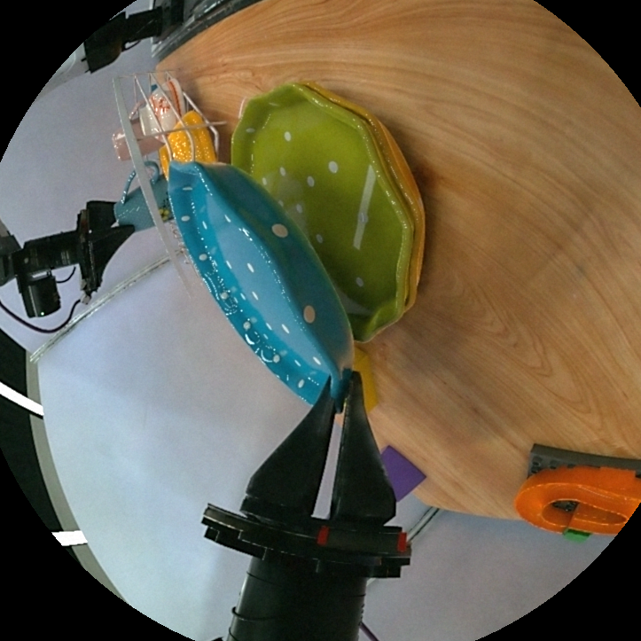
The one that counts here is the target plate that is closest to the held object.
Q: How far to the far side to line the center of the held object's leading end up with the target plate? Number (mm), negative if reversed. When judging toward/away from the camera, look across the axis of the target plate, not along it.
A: -11
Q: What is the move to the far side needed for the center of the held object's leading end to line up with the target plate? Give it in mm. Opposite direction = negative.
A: -11
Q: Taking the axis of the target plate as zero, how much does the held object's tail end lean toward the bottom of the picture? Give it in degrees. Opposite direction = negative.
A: 4
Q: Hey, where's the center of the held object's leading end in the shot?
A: (262, 281)
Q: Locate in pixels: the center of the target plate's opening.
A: (290, 227)
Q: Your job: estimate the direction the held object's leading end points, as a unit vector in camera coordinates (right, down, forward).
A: [0.69, -0.57, 0.46]
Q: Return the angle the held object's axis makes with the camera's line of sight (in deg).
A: 73°
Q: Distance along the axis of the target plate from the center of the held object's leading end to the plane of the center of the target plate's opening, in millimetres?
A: 33 mm
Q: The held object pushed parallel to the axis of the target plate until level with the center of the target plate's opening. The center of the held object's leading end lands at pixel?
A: (299, 261)
